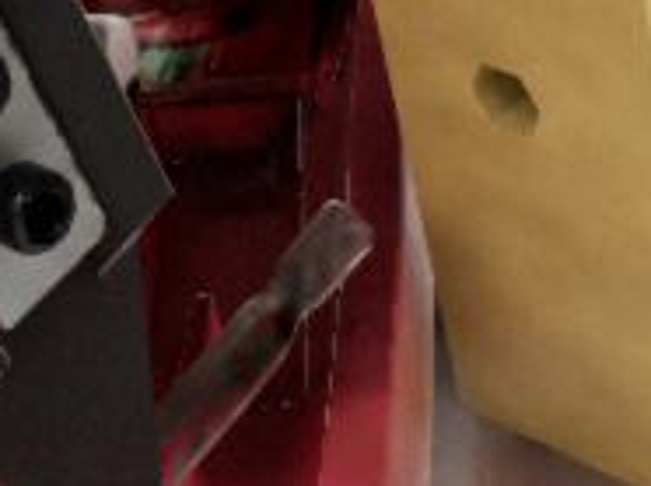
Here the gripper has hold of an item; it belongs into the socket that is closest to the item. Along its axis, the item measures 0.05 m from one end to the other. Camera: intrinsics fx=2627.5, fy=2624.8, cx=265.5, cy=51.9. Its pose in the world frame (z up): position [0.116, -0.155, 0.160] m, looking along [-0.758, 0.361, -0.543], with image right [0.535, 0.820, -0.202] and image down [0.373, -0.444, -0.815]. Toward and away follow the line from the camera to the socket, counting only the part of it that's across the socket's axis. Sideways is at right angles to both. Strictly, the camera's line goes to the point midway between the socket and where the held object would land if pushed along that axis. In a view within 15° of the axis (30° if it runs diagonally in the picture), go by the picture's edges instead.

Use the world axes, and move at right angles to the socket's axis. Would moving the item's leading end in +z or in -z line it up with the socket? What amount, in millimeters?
-z, 0.5 mm
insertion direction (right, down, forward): [0.68, -0.51, 0.52]
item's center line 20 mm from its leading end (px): (187, 412)
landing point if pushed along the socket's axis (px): (504, 96)
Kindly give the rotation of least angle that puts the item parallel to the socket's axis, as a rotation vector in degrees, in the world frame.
[-14, -3, 1]
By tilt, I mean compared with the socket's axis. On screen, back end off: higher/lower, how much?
Lower, 9°
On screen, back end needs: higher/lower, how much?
Higher, 9°
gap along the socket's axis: 18.0 mm
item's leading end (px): (354, 219)
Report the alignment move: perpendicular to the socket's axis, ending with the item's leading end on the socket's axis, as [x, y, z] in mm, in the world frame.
[0.0, 0.0, -0.5]
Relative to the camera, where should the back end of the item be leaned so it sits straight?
Toward the camera
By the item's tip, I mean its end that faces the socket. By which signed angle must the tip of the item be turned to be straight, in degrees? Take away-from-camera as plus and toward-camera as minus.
+11°
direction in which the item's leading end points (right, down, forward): [0.63, -0.69, 0.36]
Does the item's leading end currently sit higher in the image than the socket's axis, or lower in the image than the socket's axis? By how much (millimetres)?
higher, 0.4 mm
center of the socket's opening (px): (505, 100)
